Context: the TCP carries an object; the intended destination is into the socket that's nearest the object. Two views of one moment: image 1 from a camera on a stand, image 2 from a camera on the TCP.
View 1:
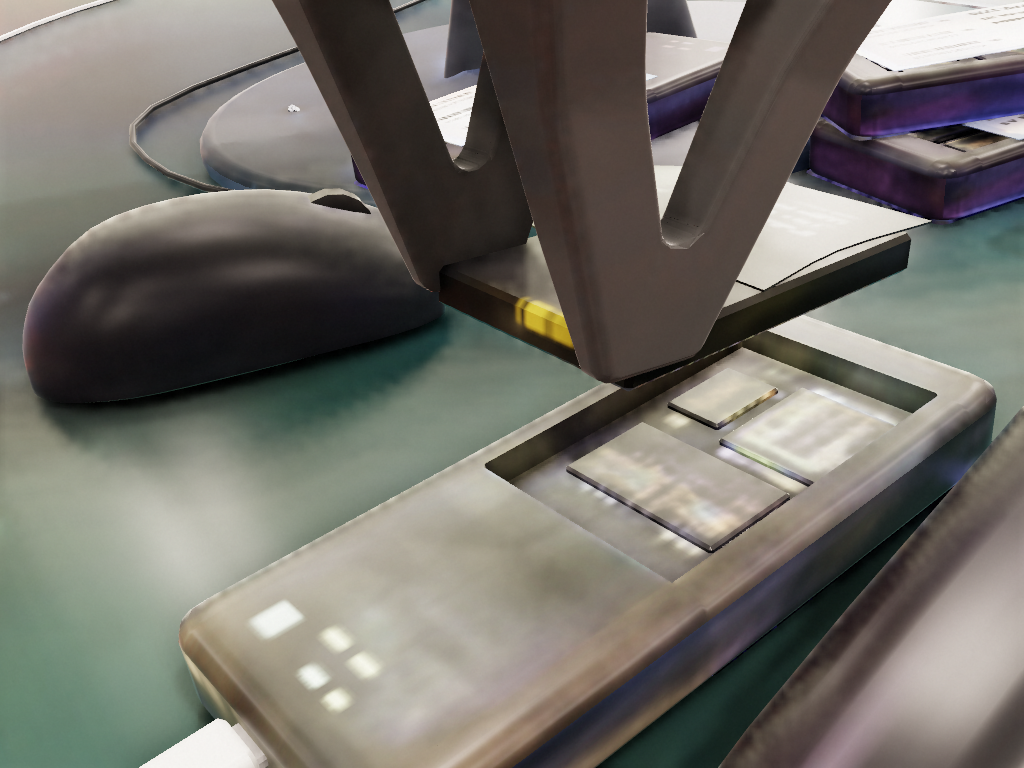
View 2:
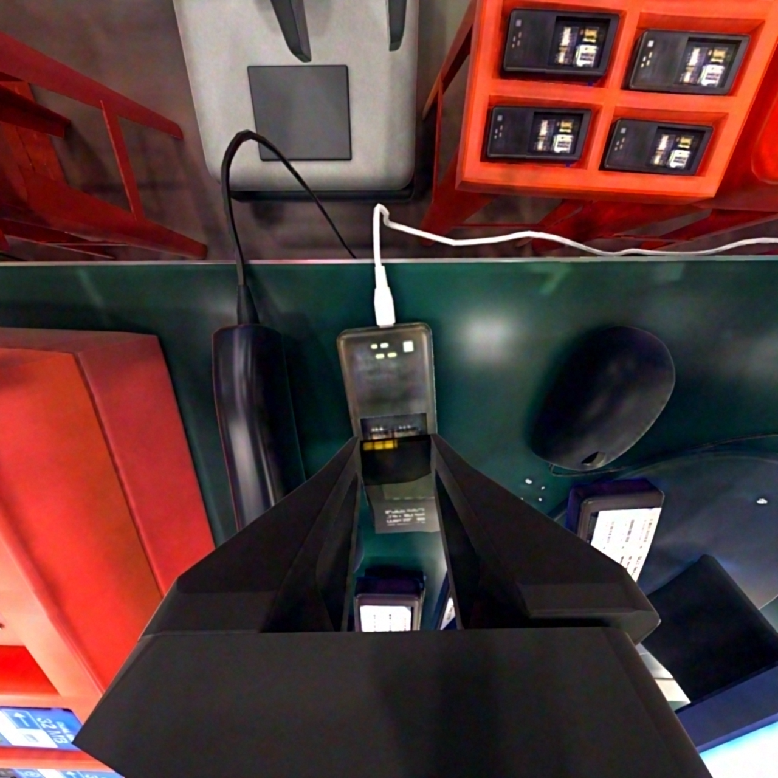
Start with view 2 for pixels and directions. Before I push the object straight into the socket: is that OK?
Not yet. Tilt the object's rear end 6.1° nearer to the camera, pivoting on its leading end. Move the object 0.49 cm further from the camera. Then guide it straight in.
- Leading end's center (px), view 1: (678, 287)
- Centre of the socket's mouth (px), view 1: (712, 429)
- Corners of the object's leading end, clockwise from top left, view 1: (436, 304), (712, 213), (909, 271), (628, 395)
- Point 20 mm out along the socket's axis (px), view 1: (710, 303)
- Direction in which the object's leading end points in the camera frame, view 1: [0.02, 0.89, 0.45]
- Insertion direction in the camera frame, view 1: [0.11, 0.86, 0.50]
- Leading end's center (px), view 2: (400, 479)
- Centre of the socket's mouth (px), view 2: (397, 458)
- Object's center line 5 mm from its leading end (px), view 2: (400, 487)
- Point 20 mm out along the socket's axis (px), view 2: (398, 482)
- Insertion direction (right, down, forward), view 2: [0.01, -0.37, 0.93]
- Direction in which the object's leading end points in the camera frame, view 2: [0.01, -0.46, 0.89]
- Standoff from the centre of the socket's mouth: 2.39 cm
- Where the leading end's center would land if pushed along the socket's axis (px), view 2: (398, 451)
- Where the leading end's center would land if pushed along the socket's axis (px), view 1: (683, 441)
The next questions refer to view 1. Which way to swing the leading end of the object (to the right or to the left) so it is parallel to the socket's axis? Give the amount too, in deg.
Right, 4.6°
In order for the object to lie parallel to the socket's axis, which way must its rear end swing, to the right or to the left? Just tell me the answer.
Left
